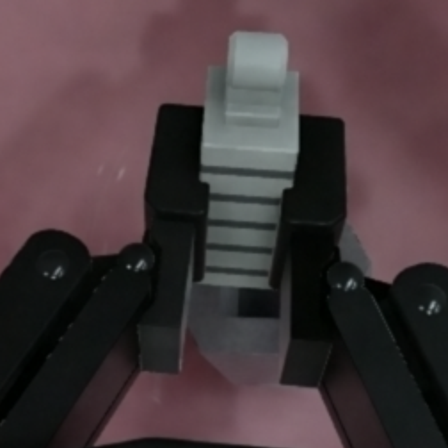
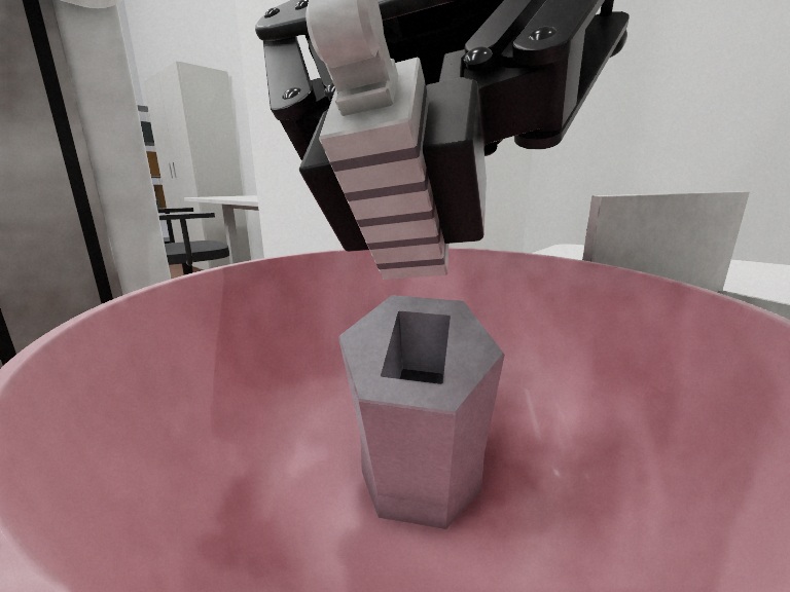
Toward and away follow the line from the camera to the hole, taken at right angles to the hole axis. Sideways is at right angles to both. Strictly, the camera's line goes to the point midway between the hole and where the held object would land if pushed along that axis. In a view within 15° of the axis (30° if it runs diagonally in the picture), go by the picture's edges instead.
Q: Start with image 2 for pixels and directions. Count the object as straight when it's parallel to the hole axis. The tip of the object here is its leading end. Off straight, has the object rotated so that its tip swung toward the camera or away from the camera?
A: Away from the camera

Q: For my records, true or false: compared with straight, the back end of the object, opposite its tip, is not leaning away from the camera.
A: True

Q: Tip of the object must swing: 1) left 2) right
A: 1

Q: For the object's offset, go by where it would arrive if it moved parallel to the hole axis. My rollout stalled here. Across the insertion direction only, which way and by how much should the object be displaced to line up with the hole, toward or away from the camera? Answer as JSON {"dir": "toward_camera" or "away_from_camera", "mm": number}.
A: {"dir": "toward_camera", "mm": 2.7}
